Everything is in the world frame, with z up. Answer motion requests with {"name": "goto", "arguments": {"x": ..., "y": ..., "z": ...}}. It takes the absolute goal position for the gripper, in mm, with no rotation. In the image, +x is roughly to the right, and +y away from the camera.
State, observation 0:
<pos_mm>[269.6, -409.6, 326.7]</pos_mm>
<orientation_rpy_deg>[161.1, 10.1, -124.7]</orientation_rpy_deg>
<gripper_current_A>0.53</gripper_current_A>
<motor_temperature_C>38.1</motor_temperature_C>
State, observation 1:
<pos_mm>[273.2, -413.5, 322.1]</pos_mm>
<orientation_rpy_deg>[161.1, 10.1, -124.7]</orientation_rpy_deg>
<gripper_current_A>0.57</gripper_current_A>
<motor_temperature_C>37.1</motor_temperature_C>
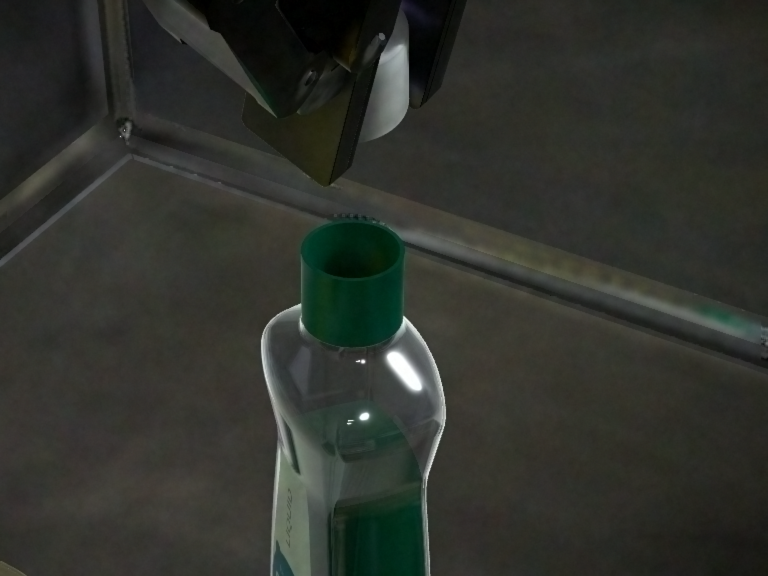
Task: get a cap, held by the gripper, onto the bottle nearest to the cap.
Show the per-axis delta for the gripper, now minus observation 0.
[3.6, -3.9, -4.6]
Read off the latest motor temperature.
37.1 C
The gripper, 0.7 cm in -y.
{"name": "goto", "arguments": {"x": 273.2, "y": -420.5, "z": 322.1}}
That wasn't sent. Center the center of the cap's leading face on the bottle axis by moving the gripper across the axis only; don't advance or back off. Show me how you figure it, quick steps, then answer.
Now at [273.2, -413.5, 322.1]
Move by [1.5, -2.7, 0.0]
x: 273.2 + 1.5 = 274.7
y: -413.5 - 2.7 = -416.2
z: 322.1 + 0.0 = 322.1
So: {"name": "goto", "arguments": {"x": 274.7, "y": -416.2, "z": 322.1}}
